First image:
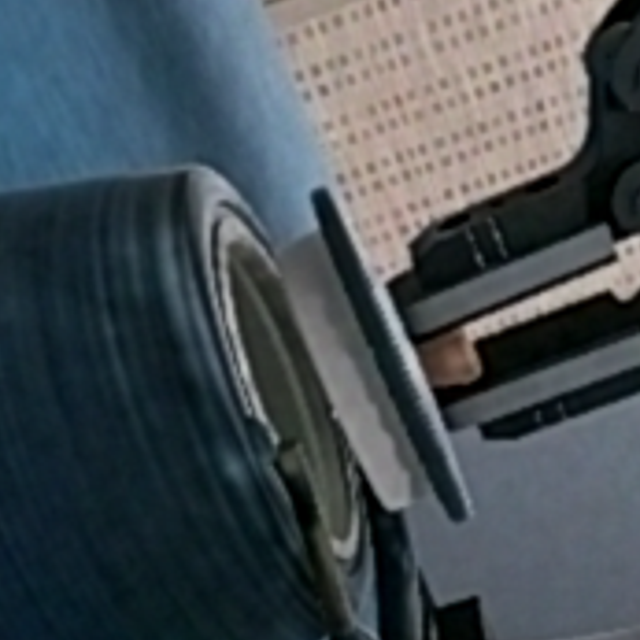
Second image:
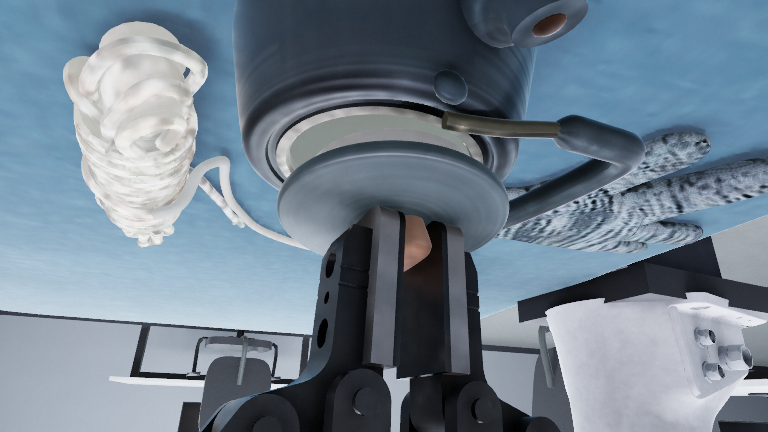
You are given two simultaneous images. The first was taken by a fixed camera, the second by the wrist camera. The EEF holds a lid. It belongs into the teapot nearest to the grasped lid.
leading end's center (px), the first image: (333, 381)
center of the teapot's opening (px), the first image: (295, 388)
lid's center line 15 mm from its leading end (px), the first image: (414, 346)
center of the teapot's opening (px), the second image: (379, 169)
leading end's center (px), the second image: (392, 184)
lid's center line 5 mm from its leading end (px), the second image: (392, 198)
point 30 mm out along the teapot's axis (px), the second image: (375, 268)
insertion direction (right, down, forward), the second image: [0.03, -0.92, 0.39]
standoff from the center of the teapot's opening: 5.7 mm
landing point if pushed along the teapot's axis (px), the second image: (392, 166)
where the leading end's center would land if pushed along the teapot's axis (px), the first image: (302, 392)
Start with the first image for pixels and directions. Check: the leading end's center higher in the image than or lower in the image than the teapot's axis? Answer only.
lower
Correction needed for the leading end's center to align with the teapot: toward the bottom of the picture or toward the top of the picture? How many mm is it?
up, 1.1 mm
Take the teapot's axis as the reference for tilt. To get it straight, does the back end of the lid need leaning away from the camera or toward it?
Toward the camera
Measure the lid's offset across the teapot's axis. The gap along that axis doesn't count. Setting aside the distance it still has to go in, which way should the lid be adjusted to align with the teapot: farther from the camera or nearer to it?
Nearer
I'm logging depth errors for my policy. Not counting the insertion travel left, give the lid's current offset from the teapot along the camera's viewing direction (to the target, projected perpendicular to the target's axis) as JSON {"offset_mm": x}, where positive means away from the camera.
{"offset_mm": 4.3}
